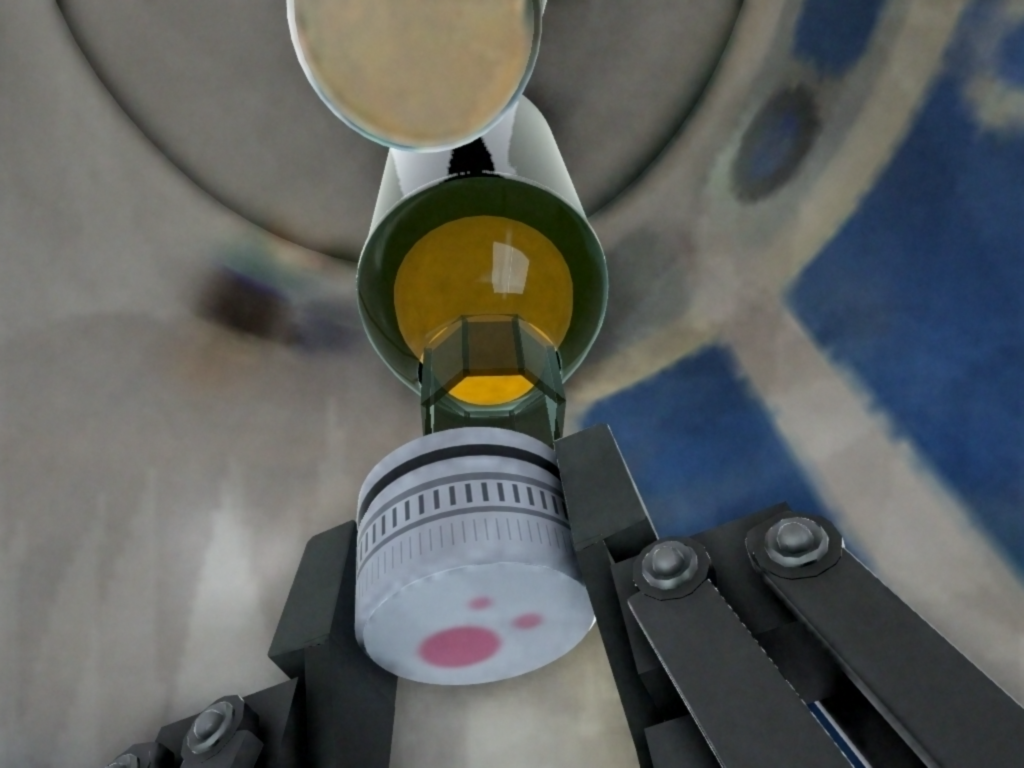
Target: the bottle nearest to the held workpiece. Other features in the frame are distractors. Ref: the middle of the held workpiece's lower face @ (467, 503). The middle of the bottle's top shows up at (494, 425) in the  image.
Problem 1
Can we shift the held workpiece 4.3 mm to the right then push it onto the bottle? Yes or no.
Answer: No. Swing the held workpiece's tail end 4 degrees to the left and 3 degrees nearer to the camera, pivoting on its leading end. Then make that move, and slide it straight on.
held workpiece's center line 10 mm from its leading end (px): (474, 566)
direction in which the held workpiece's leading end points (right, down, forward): [-0.14, -0.65, 0.75]
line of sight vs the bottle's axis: 42 degrees
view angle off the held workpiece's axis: 51 degrees
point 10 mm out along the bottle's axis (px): (497, 472)
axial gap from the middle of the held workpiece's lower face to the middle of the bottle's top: 15.7 mm
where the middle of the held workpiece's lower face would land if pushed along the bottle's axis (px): (466, 425)
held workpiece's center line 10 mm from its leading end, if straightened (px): (468, 565)
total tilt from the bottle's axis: 5 degrees
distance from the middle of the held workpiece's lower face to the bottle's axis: 4.3 mm
